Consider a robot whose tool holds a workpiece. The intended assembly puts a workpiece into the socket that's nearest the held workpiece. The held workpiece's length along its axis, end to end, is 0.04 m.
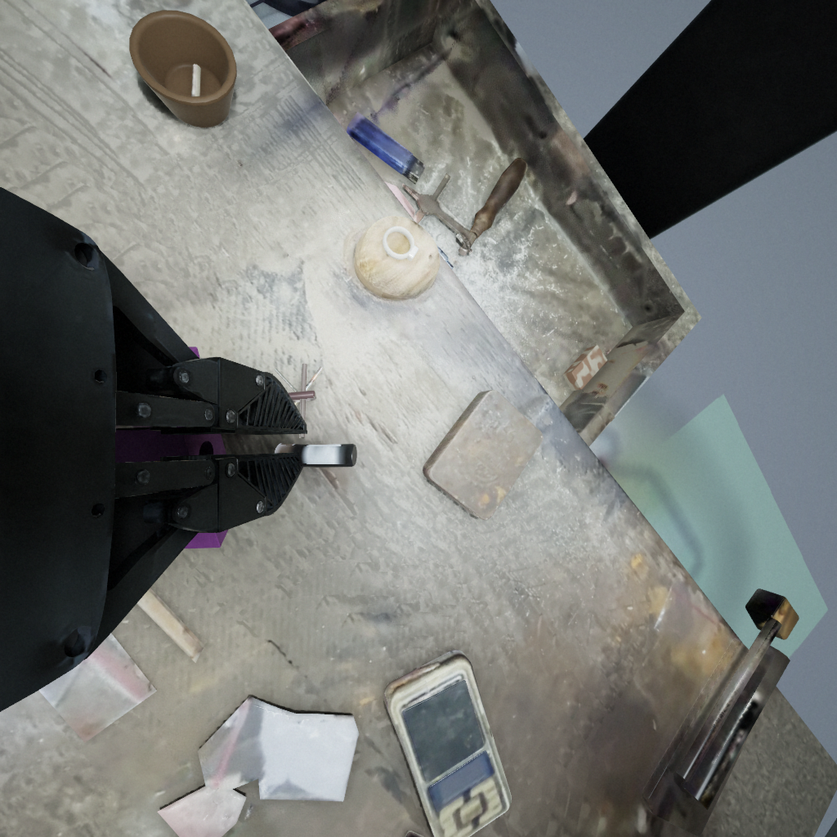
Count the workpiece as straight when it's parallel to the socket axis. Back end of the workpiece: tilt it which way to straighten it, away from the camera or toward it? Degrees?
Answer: Away from the camera, 14.9°
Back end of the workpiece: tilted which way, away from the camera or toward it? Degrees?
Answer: Toward the camera, 14.9°
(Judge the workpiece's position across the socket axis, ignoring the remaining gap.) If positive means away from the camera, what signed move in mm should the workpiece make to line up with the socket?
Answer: -6 mm
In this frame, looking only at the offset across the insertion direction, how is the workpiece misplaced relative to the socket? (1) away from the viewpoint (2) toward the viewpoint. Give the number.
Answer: 1
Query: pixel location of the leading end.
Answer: [279, 454]
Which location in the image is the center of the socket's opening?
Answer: [206, 454]
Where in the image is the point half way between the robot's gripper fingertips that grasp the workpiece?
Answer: [284, 454]
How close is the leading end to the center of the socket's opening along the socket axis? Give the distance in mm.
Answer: 32 mm
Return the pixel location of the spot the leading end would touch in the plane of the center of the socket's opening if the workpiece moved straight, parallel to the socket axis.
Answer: [212, 455]
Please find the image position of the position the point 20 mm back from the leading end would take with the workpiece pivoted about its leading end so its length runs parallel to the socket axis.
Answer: [319, 454]
